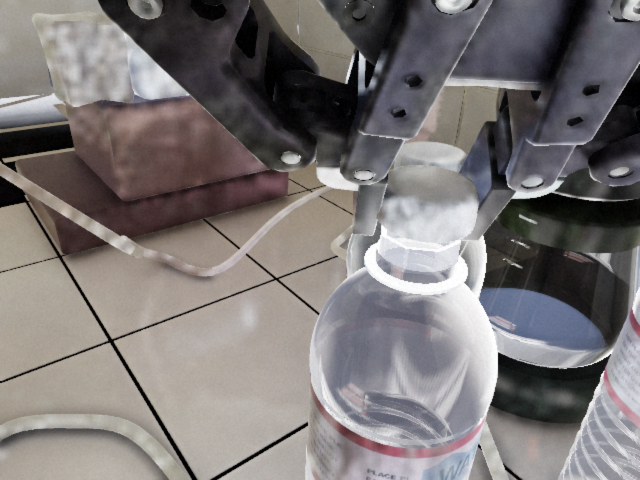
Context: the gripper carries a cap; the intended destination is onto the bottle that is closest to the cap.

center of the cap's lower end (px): (423, 217)
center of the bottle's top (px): (420, 231)
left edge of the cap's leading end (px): (375, 209)
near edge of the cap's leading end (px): (419, 242)
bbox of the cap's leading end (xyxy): [374, 194, 474, 244]
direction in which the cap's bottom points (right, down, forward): [-0.04, 0.84, 0.54]
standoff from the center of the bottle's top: 3 mm
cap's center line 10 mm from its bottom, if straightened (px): (428, 186)
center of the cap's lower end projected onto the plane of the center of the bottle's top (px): (422, 226)
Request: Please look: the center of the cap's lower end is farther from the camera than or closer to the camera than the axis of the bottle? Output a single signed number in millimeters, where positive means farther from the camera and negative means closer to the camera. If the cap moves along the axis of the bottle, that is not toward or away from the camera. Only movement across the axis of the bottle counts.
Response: 4
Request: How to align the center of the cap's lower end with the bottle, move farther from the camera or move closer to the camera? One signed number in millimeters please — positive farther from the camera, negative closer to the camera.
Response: -4
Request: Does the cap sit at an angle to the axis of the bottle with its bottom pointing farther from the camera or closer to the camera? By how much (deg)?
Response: 3° farther
